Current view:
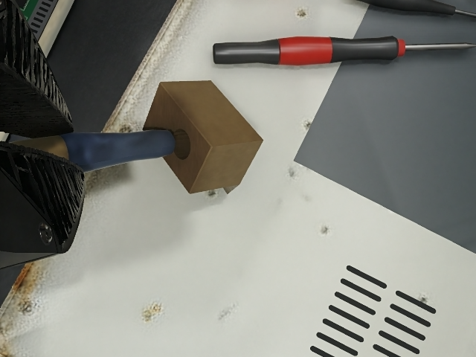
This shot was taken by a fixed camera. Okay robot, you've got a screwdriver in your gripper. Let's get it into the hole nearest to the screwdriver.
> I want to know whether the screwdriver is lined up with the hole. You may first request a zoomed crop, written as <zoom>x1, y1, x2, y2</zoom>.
<zoom>60, 60, 210, 210</zoom>
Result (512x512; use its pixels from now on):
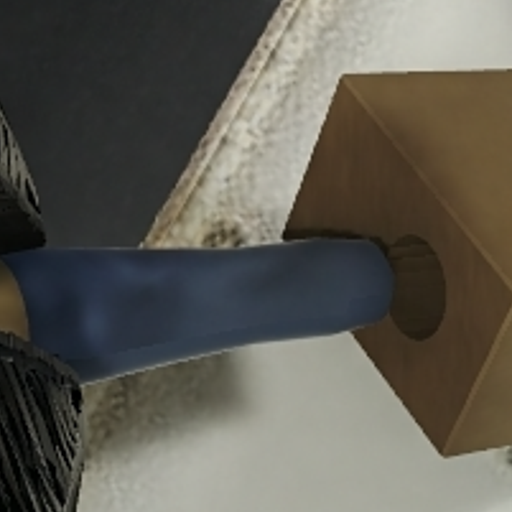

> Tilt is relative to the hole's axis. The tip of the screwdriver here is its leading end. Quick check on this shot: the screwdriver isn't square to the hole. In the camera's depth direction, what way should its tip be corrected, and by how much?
Away from the camera, 2°

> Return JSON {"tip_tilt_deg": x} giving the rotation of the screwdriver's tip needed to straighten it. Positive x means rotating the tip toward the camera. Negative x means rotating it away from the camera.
{"tip_tilt_deg": -2}

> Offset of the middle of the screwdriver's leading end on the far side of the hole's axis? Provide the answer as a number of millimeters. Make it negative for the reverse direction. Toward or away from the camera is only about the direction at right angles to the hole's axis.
2.9

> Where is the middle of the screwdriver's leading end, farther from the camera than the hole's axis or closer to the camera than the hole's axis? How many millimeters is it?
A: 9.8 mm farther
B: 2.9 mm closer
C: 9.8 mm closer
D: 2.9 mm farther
D

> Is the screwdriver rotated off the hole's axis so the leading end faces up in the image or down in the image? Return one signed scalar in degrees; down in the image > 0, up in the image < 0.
0
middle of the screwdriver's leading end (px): [383, 280]
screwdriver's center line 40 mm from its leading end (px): [42, 320]
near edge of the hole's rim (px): [446, 284]
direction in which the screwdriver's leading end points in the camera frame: [0.76, -0.14, 0.63]
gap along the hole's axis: 2.0 mm
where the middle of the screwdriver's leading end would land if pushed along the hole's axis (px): [397, 278]
